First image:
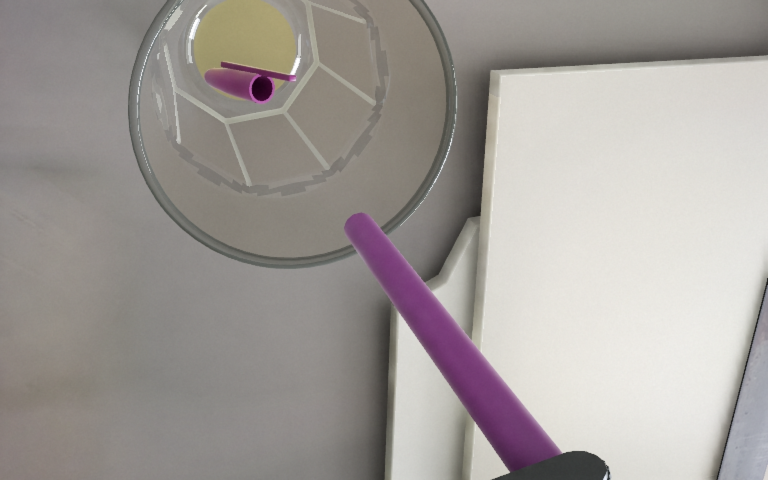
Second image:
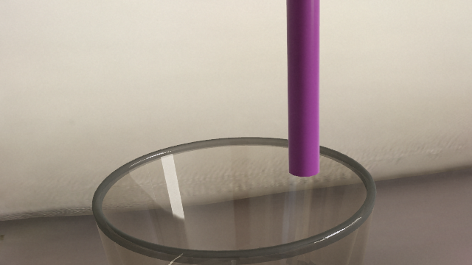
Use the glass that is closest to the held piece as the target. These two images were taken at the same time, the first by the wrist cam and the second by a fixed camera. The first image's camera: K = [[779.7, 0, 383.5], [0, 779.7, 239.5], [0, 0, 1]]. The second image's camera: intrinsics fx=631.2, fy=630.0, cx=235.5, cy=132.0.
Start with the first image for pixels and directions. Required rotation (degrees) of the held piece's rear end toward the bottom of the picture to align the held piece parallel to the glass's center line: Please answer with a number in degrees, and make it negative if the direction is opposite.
0
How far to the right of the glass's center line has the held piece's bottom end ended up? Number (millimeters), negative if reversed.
+11
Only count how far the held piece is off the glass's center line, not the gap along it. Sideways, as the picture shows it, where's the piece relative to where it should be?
Too far right
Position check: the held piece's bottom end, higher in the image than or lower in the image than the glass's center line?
Lower
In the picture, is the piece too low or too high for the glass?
It's too low in the picture.
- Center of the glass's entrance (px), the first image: (303, 118)
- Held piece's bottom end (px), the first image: (359, 227)
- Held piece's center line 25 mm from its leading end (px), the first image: (388, 265)
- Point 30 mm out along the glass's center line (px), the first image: (330, 149)
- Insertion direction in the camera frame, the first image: [-0.30, -0.38, 0.88]
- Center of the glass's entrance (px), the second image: (233, 183)
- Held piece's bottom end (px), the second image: (303, 170)
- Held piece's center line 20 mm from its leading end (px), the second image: (303, 101)
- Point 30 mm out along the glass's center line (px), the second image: (228, 91)
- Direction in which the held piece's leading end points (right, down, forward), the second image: [0.04, 0.94, 0.33]
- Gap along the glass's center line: 12 mm
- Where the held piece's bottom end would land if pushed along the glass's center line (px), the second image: (304, 211)
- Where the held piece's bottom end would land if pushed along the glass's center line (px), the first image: (347, 211)
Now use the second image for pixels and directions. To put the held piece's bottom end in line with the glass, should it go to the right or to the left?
Left
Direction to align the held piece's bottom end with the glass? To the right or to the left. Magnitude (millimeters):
Left, 21 mm
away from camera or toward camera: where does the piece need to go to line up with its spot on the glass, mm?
away from camera, 21 mm
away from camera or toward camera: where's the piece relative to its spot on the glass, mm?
toward camera, 21 mm
